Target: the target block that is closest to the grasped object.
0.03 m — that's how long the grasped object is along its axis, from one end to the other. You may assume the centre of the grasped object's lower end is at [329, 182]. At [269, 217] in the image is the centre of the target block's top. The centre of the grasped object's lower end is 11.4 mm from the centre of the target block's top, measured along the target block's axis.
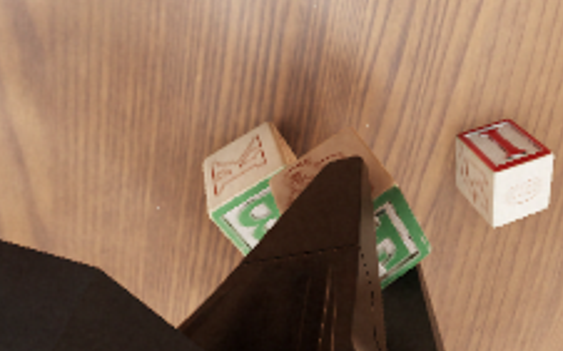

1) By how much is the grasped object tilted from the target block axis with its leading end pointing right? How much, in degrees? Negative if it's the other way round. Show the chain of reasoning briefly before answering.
Leading end at [329, 182]
10 mm back along its center line: [341, 203]
If it were straight, that would be at [340, 204]
The difference has a component of 1.6 px right
At about 3.42 px/mm, that's 1.6 / 3.42 = 0.5 mm
Its back end leans asin(0.5 / 10) = 3° that way, so its leading end points left
Final answer: -3
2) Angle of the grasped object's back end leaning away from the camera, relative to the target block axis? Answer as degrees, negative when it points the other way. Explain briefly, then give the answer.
If it were straight, the grasped object would be seen about 43° from end-on
It's seen about 42° from end-on
Its back end leans 43 - 42 = 1° toward the camera, so its leading end points away from the camera
Final answer: -1
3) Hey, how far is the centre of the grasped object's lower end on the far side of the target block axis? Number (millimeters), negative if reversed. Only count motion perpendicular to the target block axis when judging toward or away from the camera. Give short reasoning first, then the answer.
Leading end at [329, 182], target block at [269, 217]
Gap along the axis ≈ 11.4 mm
Pushed straight on, it lands at [319, 161]
Its miss has a component of 31.7 px toward the camera
Scale that way ≈ 2.29 px/mm
Offset = 31.7 / 2.29 = 13.8 mm
Final answer: -13.8
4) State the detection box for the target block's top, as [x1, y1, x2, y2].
[205, 164, 326, 266]
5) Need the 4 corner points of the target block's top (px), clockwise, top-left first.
[205, 215], [287, 164], [326, 219], [252, 266]
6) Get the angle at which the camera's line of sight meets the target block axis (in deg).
44
